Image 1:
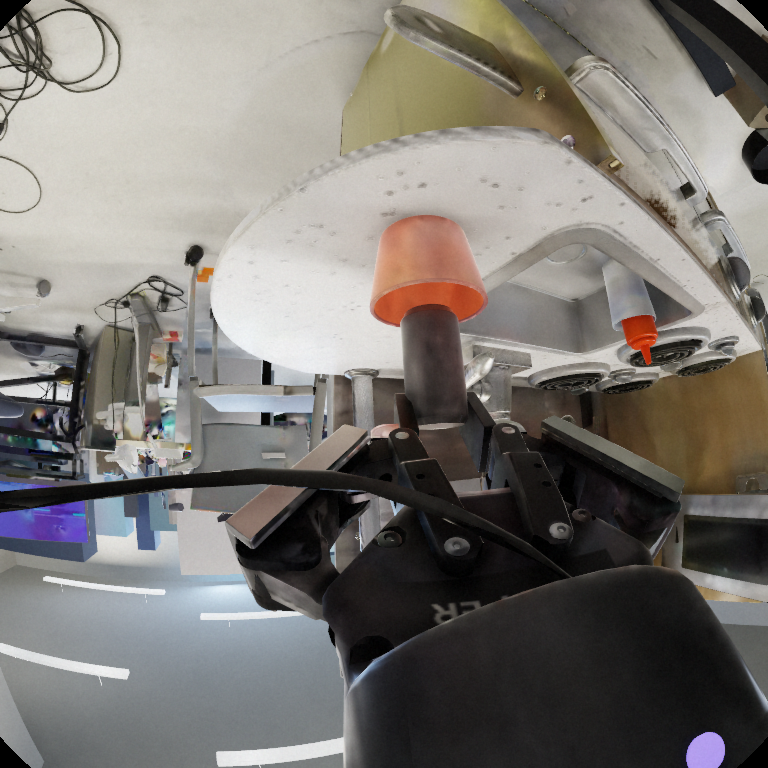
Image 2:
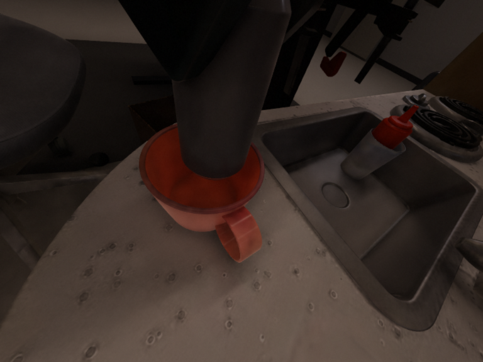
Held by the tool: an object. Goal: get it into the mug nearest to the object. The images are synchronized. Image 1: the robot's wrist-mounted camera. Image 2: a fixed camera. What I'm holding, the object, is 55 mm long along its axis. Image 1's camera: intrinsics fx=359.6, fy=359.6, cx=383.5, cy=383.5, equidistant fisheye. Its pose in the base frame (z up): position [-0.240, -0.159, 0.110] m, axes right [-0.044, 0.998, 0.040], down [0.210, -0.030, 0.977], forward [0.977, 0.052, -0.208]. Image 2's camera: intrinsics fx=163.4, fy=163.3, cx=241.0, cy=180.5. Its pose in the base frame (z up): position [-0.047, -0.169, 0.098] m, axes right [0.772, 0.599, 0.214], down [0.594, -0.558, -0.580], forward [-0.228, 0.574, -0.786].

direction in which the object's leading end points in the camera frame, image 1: [-0.05, -0.97, 0.24]
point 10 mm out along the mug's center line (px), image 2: [208, 141]
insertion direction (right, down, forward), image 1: [-0.04, -0.98, 0.21]
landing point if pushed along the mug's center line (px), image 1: [428, 311]
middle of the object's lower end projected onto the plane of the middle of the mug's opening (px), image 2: [213, 161]
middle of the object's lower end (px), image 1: [428, 314]
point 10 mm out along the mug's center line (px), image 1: [430, 327]
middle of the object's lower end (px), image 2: [214, 159]
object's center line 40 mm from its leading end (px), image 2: [224, 57]

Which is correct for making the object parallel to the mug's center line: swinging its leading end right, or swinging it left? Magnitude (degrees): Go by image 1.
right, 1 degree
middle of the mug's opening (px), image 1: [429, 308]

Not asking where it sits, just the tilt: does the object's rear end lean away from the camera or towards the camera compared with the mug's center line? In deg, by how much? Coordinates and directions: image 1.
towards, 2 degrees

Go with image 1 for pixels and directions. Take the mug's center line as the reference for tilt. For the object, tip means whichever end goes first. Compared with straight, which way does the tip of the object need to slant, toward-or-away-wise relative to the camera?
Toward the camera

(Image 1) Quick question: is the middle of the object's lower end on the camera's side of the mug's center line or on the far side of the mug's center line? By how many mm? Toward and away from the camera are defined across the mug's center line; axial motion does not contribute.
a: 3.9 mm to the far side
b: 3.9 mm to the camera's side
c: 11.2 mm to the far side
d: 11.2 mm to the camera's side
a

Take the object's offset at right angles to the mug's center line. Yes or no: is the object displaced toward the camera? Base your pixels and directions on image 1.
No
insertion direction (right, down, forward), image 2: [-0.21, 0.58, 0.79]
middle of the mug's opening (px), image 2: [207, 157]
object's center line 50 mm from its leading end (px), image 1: [437, 416]
